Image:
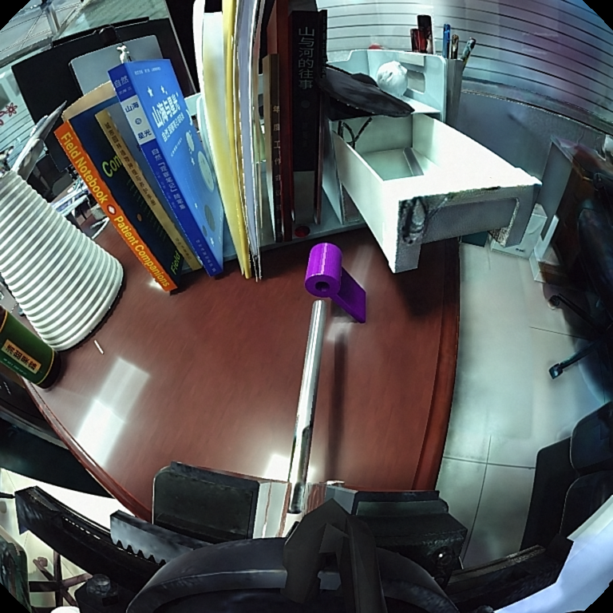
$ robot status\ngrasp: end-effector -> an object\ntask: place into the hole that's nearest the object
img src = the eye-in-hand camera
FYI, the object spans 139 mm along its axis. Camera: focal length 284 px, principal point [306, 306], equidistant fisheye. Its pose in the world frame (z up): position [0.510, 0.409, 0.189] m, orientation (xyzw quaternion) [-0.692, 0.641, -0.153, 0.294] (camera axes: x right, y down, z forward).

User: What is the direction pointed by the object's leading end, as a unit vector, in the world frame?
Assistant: [1.00, 0.01, -0.03]
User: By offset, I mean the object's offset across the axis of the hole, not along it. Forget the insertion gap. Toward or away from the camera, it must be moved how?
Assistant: Toward the camera
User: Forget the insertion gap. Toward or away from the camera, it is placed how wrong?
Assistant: Too far away from the camera
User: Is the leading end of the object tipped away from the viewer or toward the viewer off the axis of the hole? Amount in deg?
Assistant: away, 2 degrees
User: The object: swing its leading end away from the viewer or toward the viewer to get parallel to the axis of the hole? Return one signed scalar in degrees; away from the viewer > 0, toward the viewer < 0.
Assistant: -2
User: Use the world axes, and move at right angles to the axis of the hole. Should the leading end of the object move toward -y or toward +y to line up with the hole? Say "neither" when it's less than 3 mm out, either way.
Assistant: neither
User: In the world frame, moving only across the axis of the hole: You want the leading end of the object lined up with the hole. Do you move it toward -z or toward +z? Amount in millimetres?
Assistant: +z, 3.9 mm
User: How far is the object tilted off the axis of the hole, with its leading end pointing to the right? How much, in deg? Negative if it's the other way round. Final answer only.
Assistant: 0
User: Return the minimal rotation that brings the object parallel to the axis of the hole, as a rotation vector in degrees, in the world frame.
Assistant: [0, -2, -1]
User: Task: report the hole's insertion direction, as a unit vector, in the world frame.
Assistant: [1.00, 0.00, 0.00]
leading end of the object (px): [320, 302]
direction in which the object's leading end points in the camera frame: [0.12, -0.78, 0.62]
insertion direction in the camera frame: [0.13, -0.80, 0.59]
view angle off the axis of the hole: 49 degrees
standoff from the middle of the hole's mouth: 11.7 mm
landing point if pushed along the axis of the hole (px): [321, 290]
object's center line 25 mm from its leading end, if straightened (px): [316, 332]
